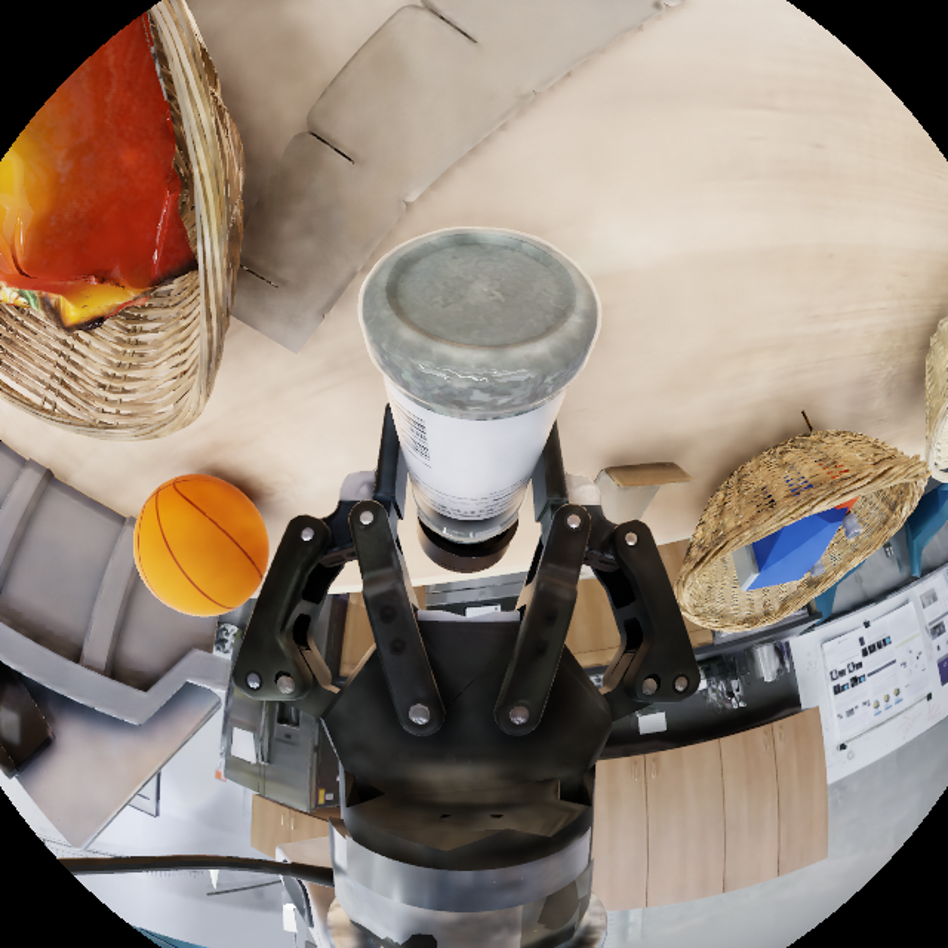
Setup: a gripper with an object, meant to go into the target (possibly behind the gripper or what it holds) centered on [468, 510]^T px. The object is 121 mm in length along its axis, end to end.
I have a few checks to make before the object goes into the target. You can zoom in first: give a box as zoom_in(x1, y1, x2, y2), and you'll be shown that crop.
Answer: zoom_in(300, 160, 770, 630)
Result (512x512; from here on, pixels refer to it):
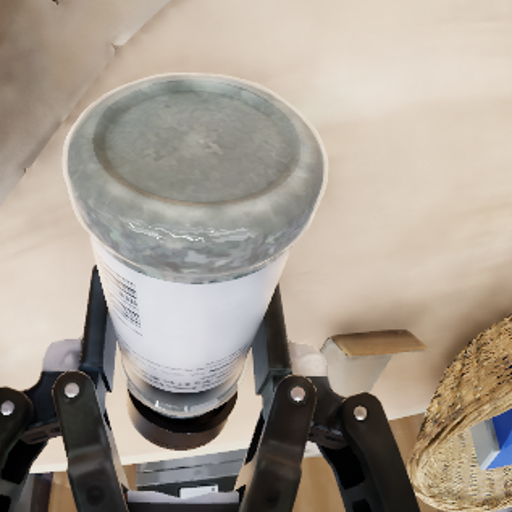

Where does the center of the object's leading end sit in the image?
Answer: (181, 371)

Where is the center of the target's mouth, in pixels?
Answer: (183, 382)

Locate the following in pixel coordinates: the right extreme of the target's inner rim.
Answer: (230, 394)

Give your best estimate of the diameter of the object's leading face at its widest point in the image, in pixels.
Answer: 97

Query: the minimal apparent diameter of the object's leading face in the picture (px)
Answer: 91

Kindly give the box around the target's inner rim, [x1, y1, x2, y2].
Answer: [135, 344, 229, 425]

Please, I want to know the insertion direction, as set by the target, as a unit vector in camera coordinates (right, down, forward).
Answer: [-0.15, 0.61, 0.78]

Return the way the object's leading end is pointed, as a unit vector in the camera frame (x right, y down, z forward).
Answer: [-0.04, 0.41, 0.91]

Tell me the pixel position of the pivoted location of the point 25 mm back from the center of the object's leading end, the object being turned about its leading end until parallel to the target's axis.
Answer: (191, 334)

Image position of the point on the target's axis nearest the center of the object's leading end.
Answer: (186, 371)

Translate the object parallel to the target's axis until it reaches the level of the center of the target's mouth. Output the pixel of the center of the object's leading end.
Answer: (179, 382)

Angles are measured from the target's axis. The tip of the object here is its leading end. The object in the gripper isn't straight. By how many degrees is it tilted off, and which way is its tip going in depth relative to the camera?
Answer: 15°, tip away from the camera

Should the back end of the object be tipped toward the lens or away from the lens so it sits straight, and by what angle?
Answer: Away from the lens, 15°

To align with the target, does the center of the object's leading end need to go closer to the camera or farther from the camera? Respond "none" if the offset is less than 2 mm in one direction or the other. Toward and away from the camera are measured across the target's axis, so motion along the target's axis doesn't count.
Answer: none

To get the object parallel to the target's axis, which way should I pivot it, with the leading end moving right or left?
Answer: Left

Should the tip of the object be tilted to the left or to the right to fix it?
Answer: The tip should be tilted to the left.
